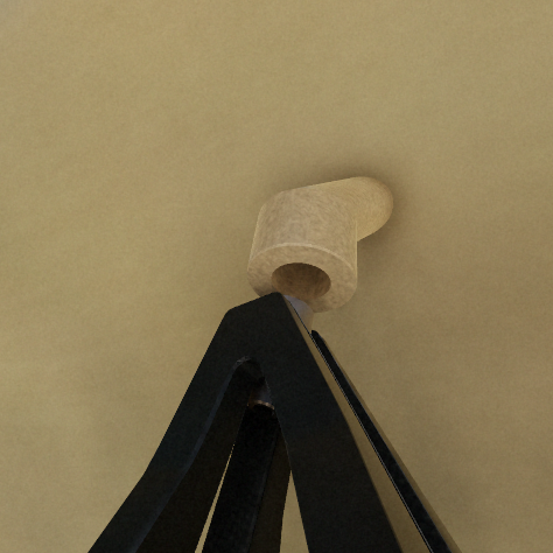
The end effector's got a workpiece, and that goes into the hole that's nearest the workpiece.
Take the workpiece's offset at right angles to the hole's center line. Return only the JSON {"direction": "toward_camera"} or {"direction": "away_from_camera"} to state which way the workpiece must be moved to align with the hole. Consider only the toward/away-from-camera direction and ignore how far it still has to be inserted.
{"direction": "toward_camera"}
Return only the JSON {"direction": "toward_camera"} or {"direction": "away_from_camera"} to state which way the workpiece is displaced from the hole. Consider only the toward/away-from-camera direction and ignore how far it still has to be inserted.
{"direction": "away_from_camera"}
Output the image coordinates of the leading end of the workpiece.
(288, 307)
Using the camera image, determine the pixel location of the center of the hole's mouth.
(300, 281)
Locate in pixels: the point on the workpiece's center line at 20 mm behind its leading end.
(267, 393)
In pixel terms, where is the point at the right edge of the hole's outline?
(331, 286)
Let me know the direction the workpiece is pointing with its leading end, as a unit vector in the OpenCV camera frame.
[0.28, -0.68, 0.68]
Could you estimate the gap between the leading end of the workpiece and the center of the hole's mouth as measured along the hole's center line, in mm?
2.7 mm
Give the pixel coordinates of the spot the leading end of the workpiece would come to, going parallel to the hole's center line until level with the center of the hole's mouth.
(289, 297)
